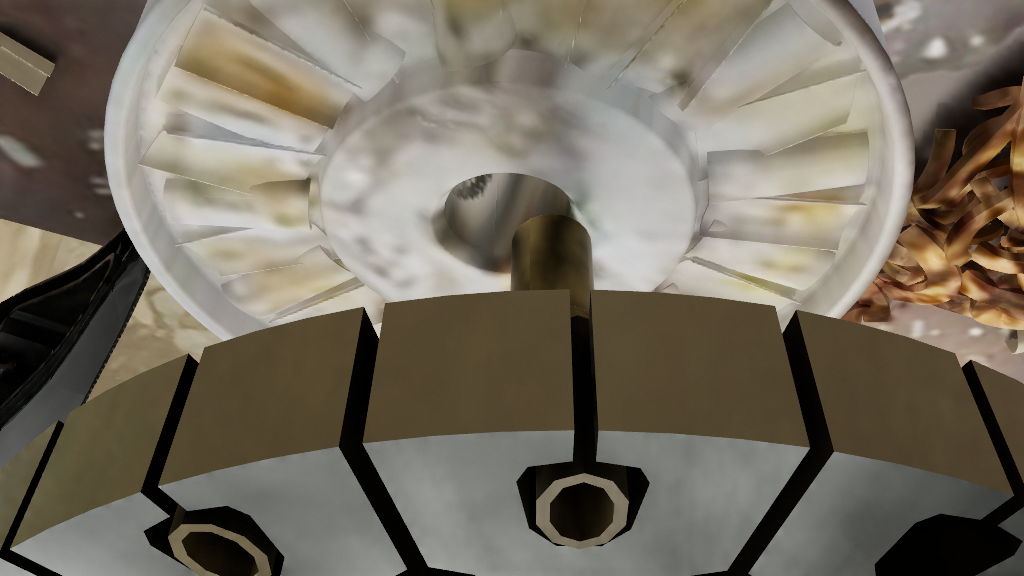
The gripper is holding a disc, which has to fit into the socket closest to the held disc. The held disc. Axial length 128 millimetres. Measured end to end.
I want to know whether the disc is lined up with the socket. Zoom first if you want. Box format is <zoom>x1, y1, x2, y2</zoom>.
<zoom>290, 106, 760, 576</zoom>
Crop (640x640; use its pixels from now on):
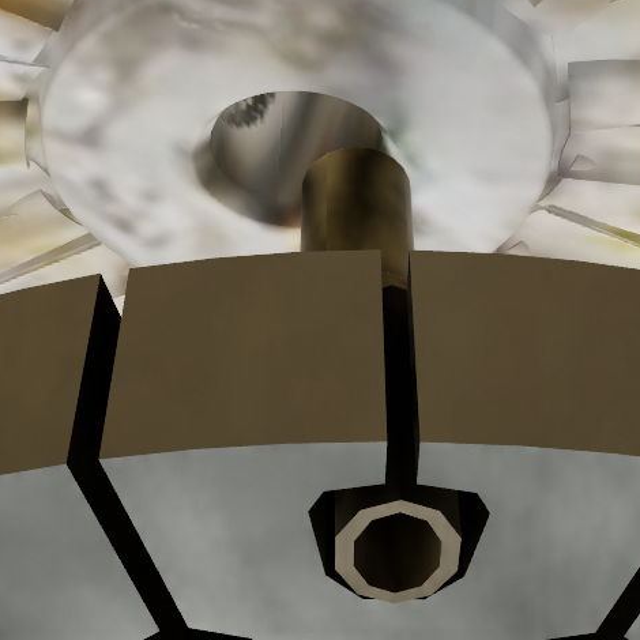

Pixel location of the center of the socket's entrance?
[296, 163]

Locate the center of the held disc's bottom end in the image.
[356, 188]

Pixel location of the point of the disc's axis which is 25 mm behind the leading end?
[358, 338]

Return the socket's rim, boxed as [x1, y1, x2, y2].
[196, 93, 396, 226]

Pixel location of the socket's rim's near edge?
[295, 93]

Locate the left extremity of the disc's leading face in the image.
[301, 187]

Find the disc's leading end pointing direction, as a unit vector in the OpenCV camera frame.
[0.02, -0.68, 0.73]

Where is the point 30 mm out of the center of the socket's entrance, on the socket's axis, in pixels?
[287, 363]

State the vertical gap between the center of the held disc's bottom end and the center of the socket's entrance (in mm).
7

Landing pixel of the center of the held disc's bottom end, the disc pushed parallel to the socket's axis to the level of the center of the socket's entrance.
[356, 147]

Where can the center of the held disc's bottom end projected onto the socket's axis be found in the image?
[294, 203]

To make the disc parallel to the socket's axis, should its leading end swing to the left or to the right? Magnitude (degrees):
1° right

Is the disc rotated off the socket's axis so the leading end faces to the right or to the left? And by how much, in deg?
1° left

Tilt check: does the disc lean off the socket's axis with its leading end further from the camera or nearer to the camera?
Further

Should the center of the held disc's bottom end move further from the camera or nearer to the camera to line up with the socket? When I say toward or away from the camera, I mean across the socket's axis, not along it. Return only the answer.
Further

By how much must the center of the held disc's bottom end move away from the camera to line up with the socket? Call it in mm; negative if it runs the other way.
3
